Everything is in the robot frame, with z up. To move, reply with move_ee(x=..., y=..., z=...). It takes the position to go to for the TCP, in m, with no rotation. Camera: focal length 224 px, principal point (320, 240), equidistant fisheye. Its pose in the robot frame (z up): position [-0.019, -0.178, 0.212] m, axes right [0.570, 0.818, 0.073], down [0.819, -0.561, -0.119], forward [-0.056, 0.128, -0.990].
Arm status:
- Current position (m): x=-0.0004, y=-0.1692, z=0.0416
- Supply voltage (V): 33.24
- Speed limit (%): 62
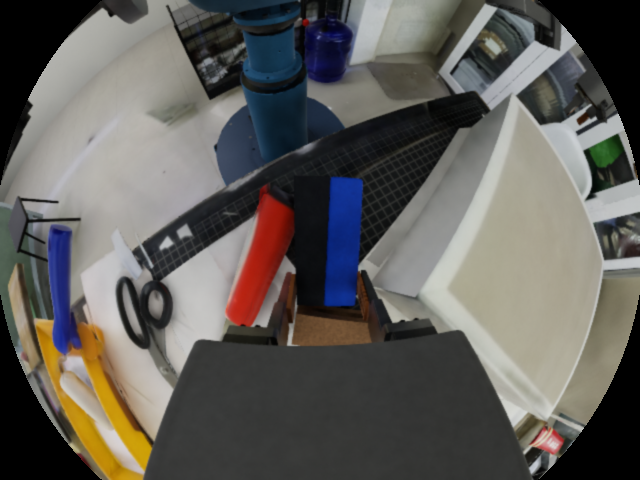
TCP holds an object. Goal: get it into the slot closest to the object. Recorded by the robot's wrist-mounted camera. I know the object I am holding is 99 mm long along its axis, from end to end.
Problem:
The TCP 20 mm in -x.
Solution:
move_ee(x=-0.0204, y=-0.1692, z=0.0416)
